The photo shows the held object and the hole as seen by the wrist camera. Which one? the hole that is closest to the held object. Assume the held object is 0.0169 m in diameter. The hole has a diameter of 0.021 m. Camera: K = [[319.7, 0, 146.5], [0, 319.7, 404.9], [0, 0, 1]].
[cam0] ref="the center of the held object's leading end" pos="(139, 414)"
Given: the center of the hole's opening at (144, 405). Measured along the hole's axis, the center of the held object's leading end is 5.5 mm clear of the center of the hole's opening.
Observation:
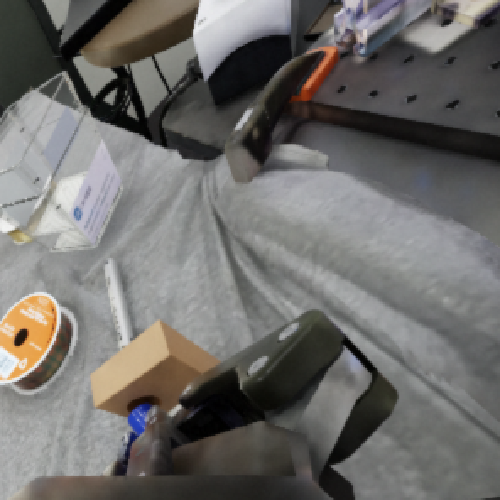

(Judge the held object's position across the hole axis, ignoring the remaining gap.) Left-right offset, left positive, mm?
3.6 mm
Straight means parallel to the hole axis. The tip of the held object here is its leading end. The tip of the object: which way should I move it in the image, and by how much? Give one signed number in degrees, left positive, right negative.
-24°
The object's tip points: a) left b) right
a
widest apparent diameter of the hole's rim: 36 px
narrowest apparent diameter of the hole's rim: 17 px
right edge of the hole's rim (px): (162, 401)
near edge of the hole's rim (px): (142, 396)
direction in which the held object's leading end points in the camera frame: [-0.56, -0.66, 0.50]
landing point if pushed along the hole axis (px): (138, 405)
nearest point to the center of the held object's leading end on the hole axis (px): (146, 413)
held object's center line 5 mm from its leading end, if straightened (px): (141, 421)
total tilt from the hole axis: 24 degrees
